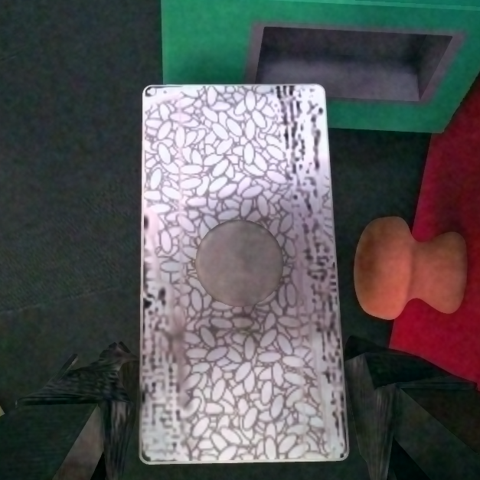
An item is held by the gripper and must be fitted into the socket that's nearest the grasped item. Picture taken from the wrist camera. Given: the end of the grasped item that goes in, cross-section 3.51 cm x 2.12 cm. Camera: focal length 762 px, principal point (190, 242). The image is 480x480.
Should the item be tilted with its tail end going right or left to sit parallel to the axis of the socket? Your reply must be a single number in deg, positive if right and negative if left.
-2
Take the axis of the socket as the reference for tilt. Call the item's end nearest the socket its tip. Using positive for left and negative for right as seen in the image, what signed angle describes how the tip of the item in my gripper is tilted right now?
2°
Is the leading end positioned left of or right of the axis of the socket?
left
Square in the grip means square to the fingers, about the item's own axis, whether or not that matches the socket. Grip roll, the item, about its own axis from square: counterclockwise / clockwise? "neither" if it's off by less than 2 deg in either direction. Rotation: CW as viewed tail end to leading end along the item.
neither
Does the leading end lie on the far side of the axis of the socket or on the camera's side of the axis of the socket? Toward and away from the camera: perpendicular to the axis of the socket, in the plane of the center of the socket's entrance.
far side
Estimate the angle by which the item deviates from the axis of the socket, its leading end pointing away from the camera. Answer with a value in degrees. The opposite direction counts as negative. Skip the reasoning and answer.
-12
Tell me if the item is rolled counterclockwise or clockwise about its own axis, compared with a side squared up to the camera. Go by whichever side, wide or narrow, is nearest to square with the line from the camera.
clockwise
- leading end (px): (230, 104)
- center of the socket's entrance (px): (346, 66)
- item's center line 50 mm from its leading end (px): (237, 351)
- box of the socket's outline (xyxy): [253, 26, 453, 101]
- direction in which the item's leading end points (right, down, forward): [-0.02, -0.98, 0.20]
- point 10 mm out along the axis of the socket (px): (348, 108)
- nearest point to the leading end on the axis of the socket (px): (348, 97)
